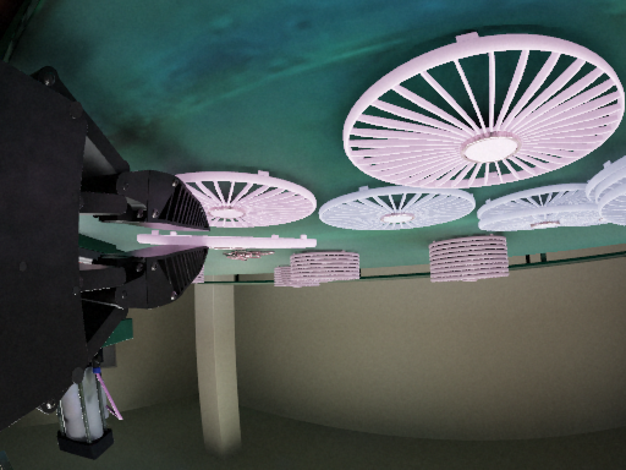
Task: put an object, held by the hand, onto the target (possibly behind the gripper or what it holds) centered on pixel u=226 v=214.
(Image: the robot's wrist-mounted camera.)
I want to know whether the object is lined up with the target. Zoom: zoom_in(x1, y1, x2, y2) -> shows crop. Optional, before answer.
zoom_in(140, 90, 350, 300)
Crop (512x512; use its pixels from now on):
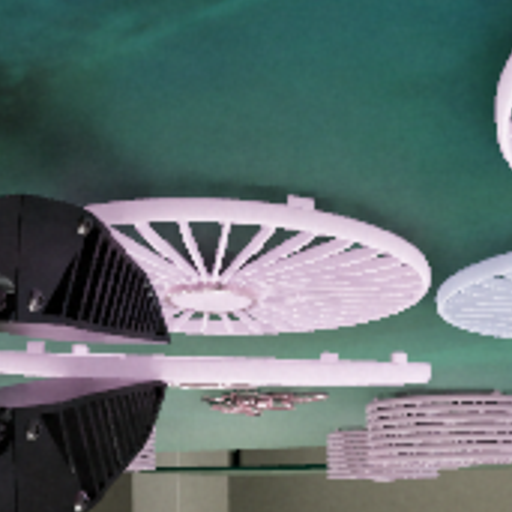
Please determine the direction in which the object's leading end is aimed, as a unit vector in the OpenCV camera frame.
[0.03, -1.00, 0.01]
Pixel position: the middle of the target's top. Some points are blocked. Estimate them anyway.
[210, 303]
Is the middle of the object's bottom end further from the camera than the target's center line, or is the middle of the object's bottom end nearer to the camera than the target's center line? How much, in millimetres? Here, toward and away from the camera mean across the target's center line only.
Unclear from this view: probably between 8.0 mm nearer and 10.0 mm further. A closer look or another angle would help.
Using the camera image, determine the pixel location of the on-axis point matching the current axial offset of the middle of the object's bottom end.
[209, 347]
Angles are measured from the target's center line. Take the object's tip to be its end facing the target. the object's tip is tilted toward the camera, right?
yes
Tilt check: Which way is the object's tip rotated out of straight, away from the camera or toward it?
The tip is rotated 10° toward the camera.
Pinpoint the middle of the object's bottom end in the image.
[211, 348]
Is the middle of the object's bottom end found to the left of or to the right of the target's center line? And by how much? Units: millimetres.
right, 0.7 mm
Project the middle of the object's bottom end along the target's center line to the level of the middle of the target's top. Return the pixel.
[212, 305]
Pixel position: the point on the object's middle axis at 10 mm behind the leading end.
[210, 379]
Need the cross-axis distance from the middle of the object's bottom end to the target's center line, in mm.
2.6 mm
